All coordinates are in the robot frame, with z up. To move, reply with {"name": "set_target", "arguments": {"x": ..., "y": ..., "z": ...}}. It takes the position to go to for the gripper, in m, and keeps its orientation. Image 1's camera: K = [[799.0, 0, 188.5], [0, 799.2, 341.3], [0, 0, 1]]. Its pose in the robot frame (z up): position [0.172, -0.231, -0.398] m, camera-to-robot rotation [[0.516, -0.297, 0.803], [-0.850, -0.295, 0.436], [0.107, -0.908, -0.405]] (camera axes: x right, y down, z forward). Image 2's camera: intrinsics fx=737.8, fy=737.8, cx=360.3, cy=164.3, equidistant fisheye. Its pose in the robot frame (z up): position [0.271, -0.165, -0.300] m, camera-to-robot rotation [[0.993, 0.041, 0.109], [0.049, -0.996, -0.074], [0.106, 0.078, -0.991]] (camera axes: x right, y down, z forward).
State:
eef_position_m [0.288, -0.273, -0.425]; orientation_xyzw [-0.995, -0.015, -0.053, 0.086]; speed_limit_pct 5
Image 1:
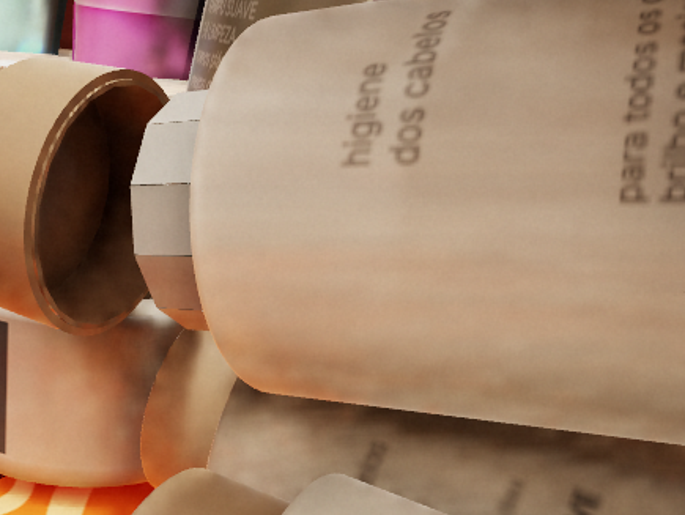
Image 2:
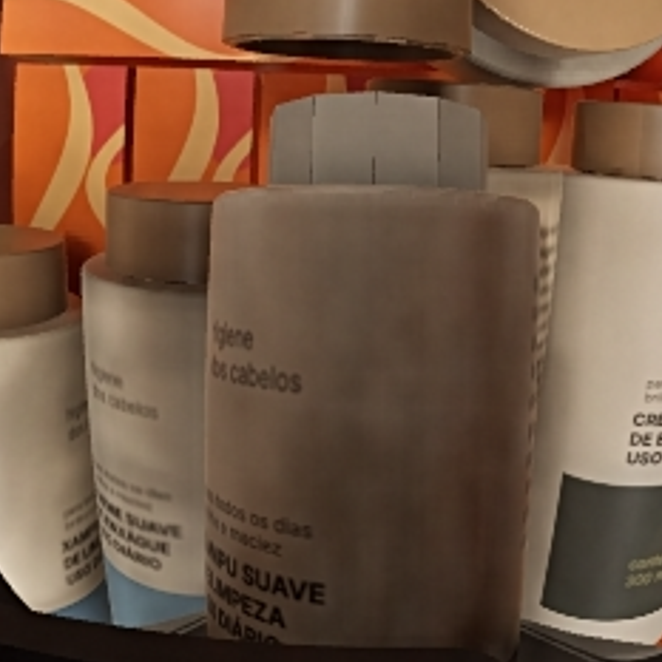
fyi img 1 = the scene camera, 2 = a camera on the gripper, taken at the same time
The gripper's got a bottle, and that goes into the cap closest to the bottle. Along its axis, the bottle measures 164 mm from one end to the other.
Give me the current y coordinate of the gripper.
-0.273 m
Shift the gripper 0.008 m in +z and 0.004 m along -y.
{"name": "set_target", "arguments": {"x": 0.288, "y": -0.277, "z": -0.417}}
